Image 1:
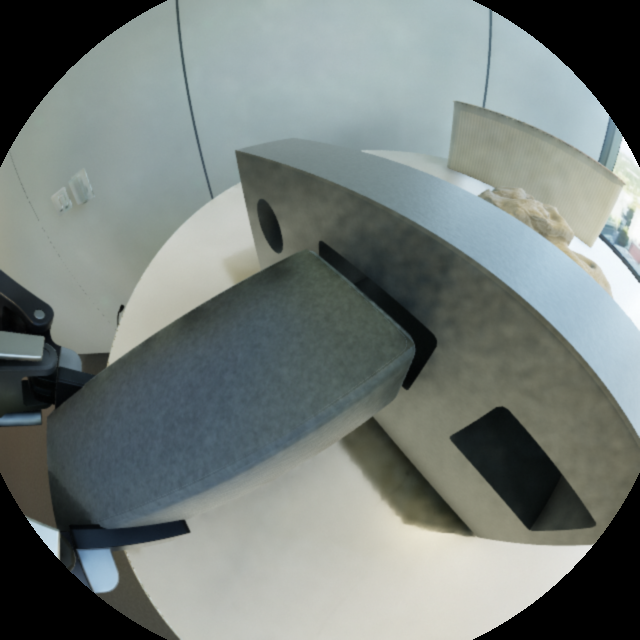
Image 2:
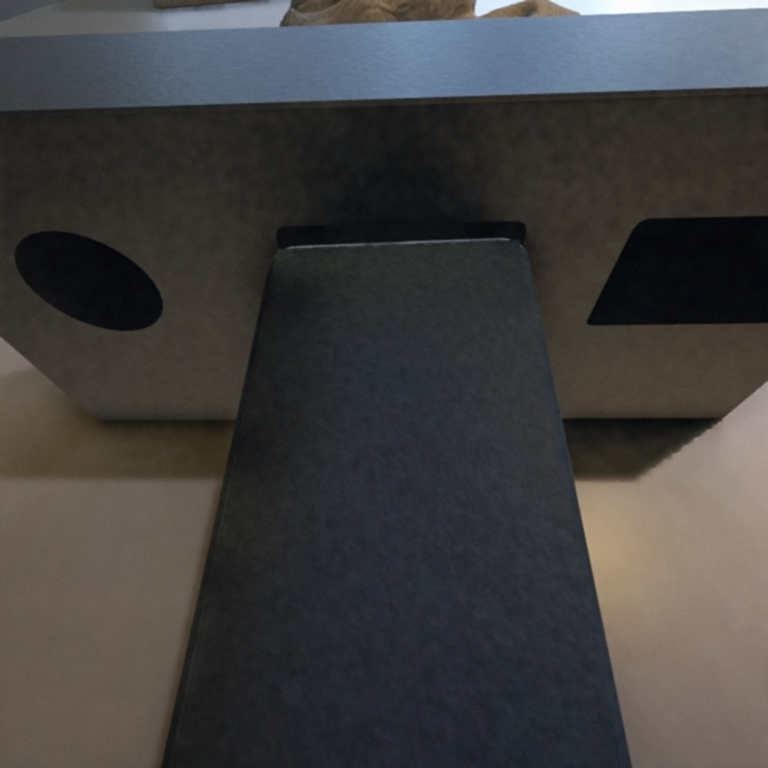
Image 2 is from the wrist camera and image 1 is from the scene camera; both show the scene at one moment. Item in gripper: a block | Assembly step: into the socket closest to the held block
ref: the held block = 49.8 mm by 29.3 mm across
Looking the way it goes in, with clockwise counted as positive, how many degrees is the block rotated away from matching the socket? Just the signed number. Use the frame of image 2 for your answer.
-2
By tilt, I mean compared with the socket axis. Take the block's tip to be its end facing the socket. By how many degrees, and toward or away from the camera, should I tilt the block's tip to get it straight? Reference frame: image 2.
5 degrees, away from the camera.
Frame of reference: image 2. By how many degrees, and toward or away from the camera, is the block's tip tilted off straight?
5 degrees, toward the camera.
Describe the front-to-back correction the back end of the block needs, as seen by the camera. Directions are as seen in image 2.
Leaning toward the camera
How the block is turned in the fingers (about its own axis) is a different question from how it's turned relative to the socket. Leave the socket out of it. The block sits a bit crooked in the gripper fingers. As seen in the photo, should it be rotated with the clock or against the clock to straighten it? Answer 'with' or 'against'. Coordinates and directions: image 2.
with
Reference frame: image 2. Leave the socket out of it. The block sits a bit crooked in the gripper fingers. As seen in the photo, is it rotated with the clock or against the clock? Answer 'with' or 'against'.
against
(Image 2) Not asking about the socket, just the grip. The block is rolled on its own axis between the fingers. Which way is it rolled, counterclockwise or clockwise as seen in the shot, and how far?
Counterclockwise, 2°
